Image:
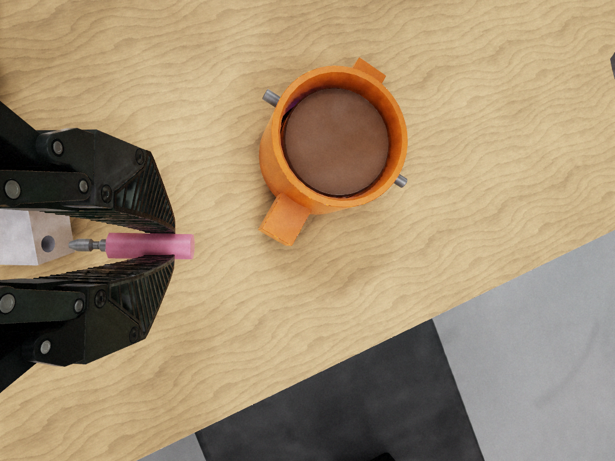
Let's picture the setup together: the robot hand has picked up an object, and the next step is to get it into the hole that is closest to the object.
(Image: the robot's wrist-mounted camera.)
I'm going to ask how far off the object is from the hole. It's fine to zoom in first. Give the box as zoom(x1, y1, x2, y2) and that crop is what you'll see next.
zoom(0, 170, 150, 320)
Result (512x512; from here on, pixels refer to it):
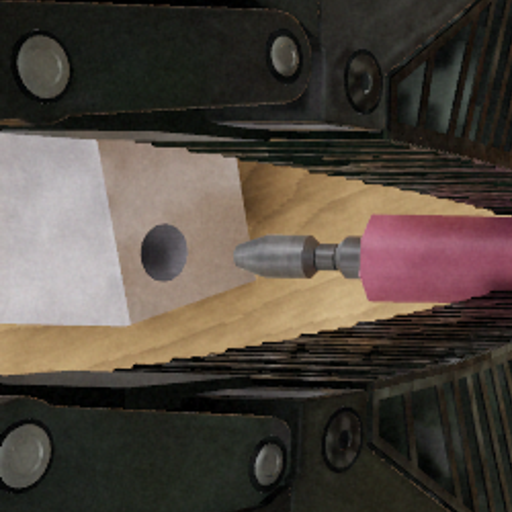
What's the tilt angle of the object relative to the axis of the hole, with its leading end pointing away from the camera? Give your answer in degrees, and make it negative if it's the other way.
-18
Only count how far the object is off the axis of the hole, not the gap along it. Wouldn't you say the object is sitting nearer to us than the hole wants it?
Yes
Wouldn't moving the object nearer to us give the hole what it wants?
No
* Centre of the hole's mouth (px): (164, 252)
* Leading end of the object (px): (237, 255)
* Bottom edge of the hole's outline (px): (163, 281)
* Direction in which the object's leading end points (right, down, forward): [-0.99, -0.02, -0.12]
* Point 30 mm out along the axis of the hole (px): (351, 254)
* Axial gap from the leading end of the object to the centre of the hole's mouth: 15 mm
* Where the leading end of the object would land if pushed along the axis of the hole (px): (142, 254)
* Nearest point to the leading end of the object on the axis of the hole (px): (258, 253)
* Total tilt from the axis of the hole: 18°
